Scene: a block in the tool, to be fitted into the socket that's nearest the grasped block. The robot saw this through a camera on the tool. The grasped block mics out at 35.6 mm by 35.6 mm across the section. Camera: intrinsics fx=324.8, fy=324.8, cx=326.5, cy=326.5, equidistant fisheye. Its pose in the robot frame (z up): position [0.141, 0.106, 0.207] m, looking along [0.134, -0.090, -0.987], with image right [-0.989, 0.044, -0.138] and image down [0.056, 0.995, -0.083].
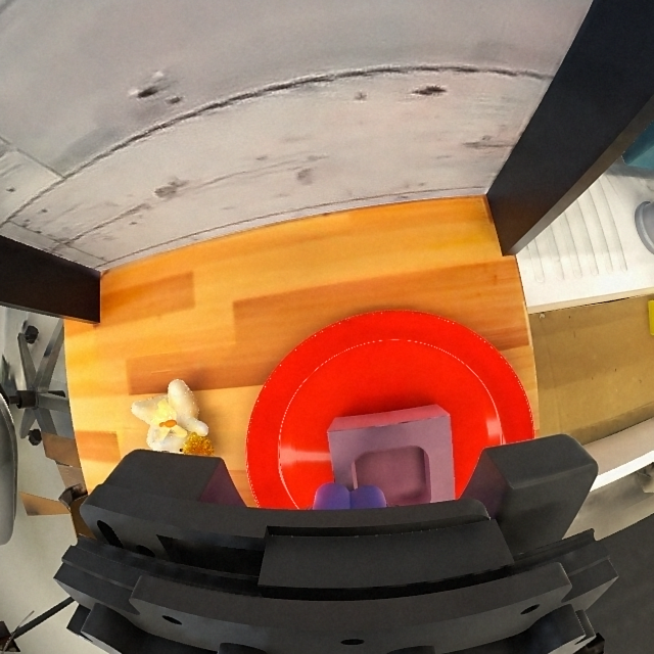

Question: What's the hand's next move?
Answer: Tilt the block's back end 5 degrees to the left, pivoting on its leading end. Twist it 13 degrees anticlockwise, as seen from its back end. Move the block 23 mm to the right and 14 mm toward the viewer. Then slide it straight in.
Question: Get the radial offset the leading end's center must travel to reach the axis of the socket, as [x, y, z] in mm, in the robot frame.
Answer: [-23.4, -12.9, 0.0]
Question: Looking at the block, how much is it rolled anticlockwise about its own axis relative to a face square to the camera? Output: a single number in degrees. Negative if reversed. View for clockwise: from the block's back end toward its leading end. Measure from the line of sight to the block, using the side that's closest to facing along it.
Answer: -8
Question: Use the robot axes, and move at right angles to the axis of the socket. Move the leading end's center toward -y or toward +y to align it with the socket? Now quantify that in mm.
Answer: 13 mm -y
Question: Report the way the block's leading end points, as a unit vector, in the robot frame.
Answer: [0.09, 0.02, -1.00]
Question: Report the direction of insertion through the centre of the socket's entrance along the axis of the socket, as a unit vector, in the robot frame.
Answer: [0.00, 0.00, -1.00]
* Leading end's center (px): (348, 513)
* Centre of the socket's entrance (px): (392, 483)
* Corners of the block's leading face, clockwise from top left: (316, 480), (386, 485), (377, 542), (311, 538)
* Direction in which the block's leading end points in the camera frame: [0.05, 0.11, 0.99]
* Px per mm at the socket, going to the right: 1.9
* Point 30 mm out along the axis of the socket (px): (395, 508)
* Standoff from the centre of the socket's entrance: 10 mm
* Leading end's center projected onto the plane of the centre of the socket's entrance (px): (349, 505)
